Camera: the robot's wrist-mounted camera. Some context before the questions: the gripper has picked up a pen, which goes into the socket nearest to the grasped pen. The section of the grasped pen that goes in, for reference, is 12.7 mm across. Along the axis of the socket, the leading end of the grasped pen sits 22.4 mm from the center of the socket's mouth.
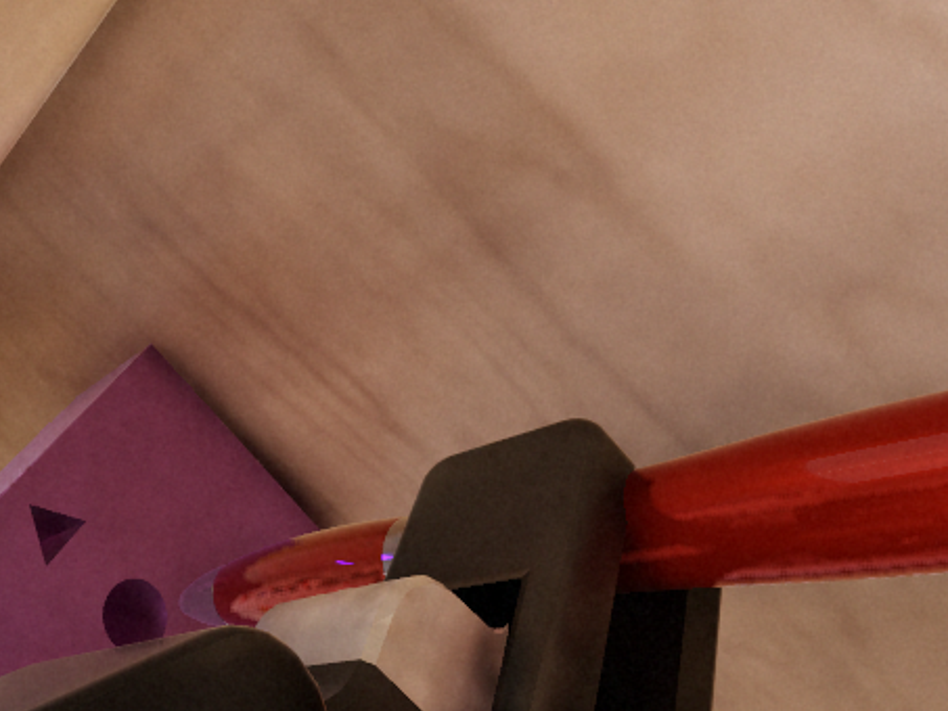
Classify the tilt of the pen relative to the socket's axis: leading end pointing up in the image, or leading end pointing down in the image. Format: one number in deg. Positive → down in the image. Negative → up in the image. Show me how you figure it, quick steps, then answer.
Leading end at (187, 602)
50 mm back along its center line: (400, 569)
If it were straight, that would be at (393, 554)
The difference has a component of 16.8 px down in the image
At about 8.42 px/mm, that's 16.8 / 8.42 = 2.0 mm
Its back end leans asin(2.0 / 50) = 2° that way, so its leading end points up in the image
So: -2
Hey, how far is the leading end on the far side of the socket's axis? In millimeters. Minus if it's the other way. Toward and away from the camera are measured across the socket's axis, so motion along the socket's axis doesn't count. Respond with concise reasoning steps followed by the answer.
Leading end at (187, 602), socket at (135, 615)
Gap along the axis ≈ 22.4 mm
Pushed straight in, it lands at (126, 617)
Its miss has a component of 9.5 px toward the camera
Scale that way ≈ 4.78 px/mm
Offset = 9.5 / 4.78 = 2.0 mm
So: -2.0
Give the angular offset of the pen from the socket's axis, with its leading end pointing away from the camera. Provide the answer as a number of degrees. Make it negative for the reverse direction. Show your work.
Leading end at (187, 602)
50 mm back along its center line: (400, 569)
If it were straight, that would be at (393, 554)
The difference has a component of 2.5 px away from the camera
At about 5.75 px/mm, that's 2.5 / 5.75 = 0.4 mm
Its back end leans asin(0.4 / 50) = 0° that way
So: 0
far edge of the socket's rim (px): (166, 608)
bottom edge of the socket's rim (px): (142, 653)
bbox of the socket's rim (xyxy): [102, 578, 166, 654]
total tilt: 2°
